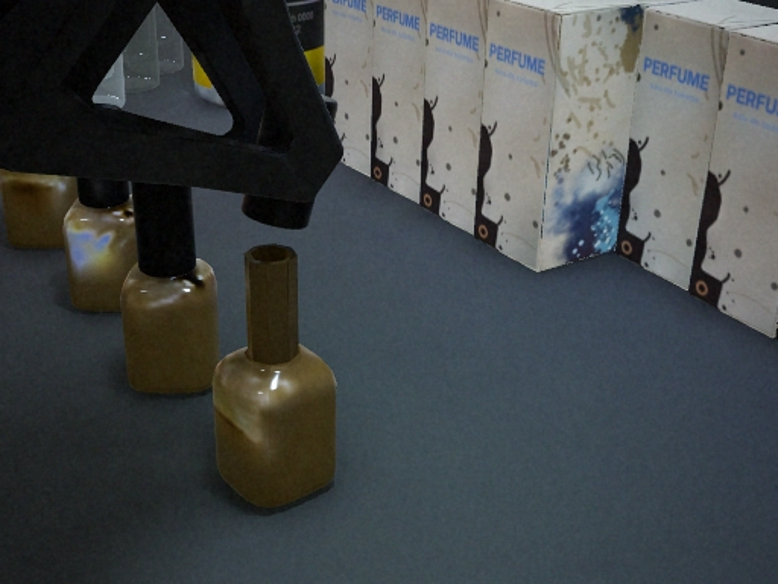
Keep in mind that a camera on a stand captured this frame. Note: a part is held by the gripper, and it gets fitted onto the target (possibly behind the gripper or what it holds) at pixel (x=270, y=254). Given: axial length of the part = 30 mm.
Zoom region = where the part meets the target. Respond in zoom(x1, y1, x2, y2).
zoom(210, 150, 370, 310)
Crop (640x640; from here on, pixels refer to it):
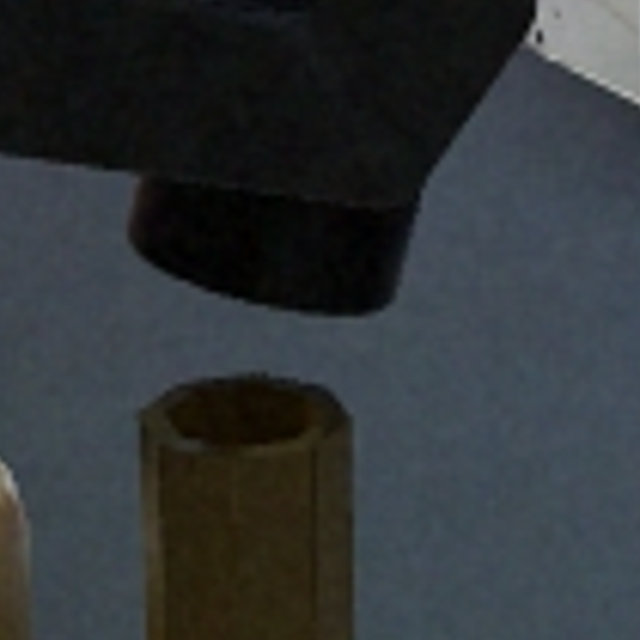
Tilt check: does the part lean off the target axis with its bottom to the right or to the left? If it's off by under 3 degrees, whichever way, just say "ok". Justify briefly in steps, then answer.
Bottom at x=258, y=276
10 mm back along its center line: x=299, y=108
If it were straight, that would be at x=254, y=110
The difference has a component of 45.3 px to the right
At about 17.94 px/mm, that's 45.3 / 17.94 = 2.5 mm
Its back end leans asin(2.5 / 10) = 14° that way, so its bottom points to the left
=> left
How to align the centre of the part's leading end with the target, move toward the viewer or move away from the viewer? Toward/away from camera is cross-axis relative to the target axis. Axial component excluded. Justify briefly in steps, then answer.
Bottom at x=258, y=276, target at x=244, y=415
Gap along the axis ≈ 5.7 mm
Pushed straight on, it lands at x=260, y=369
Its miss has a component of 45.6 px away from the viewer
Scale that way ≈ 7.08 px/mm
Offset = 45.6 / 7.08 = 6.4 mm
=> toward
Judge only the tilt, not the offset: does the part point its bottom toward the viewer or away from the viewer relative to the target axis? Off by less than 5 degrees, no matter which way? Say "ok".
toward
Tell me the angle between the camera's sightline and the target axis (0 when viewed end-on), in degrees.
66
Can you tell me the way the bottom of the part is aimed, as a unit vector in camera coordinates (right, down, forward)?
[-0.26, 0.93, 0.27]
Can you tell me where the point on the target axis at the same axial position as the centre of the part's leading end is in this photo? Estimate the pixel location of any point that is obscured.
x=241, y=321
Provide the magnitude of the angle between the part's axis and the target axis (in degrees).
17
